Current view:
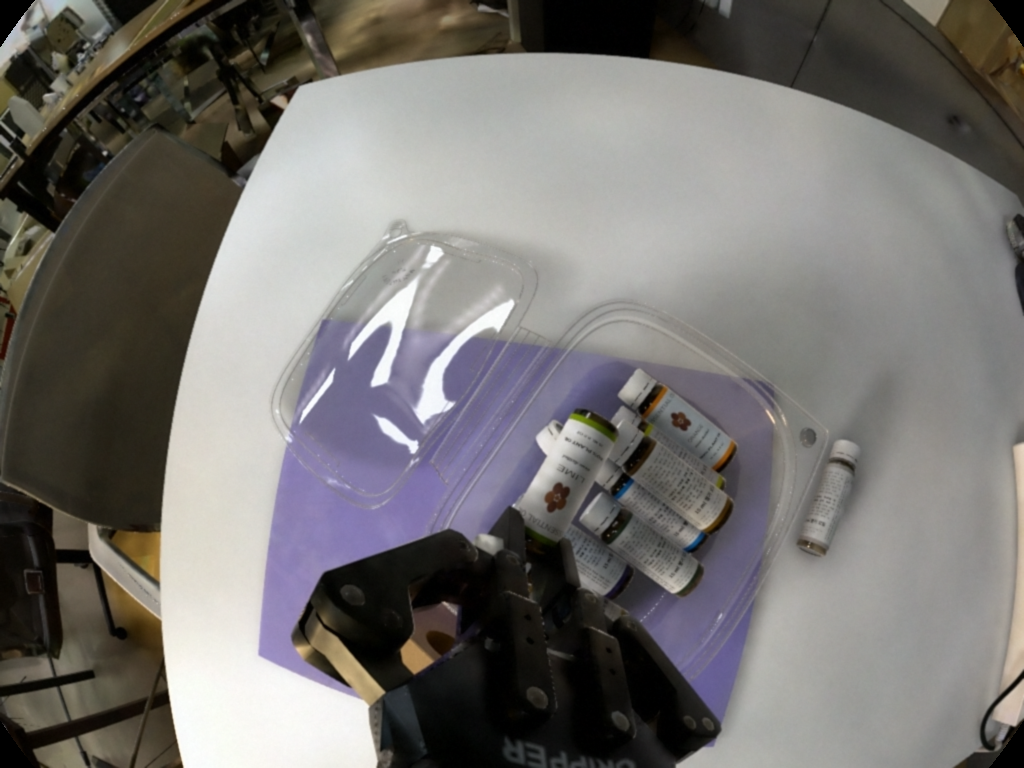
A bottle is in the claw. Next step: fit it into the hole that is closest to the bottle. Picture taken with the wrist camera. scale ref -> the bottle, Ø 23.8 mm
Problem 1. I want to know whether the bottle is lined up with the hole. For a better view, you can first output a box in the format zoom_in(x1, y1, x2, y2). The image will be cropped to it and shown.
zoom_in(240, 300, 630, 690)
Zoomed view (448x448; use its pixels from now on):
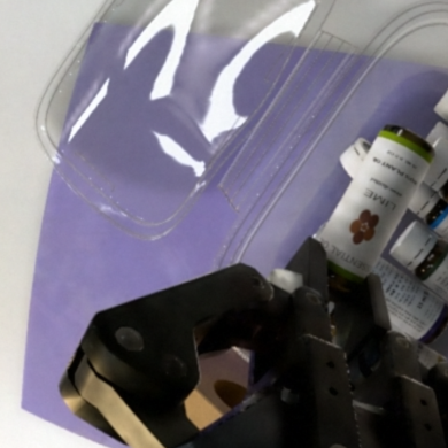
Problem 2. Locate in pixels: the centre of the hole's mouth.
(243, 400)
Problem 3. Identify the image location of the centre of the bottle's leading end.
(321, 293)
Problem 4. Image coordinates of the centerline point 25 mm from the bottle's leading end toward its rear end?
(354, 238)
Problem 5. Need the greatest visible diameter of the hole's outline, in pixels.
68 px
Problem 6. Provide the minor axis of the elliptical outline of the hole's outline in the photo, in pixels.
25 px
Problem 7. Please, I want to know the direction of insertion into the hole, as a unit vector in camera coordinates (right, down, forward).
[-0.53, 0.82, -0.20]
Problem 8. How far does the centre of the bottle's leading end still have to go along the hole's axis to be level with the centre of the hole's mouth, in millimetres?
56.5 mm
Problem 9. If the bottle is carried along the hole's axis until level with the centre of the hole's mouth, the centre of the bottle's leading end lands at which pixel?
(244, 404)
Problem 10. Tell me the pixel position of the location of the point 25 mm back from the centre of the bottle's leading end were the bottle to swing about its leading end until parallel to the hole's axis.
(356, 238)
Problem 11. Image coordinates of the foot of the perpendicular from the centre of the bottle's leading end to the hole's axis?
(318, 290)
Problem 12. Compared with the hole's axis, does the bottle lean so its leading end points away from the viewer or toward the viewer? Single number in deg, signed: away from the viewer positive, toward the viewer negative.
1
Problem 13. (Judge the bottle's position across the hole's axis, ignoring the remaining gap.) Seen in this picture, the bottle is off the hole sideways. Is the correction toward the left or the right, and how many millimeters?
Toward the left, 1.5 mm
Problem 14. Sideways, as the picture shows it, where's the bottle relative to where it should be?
Too far right
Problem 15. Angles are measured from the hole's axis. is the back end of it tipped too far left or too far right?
left
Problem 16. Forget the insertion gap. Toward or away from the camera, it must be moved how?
Away from the camera
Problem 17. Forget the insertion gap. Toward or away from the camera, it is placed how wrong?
Too much toward the camera
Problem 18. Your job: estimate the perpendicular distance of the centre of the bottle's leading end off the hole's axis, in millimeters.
3.0 mm
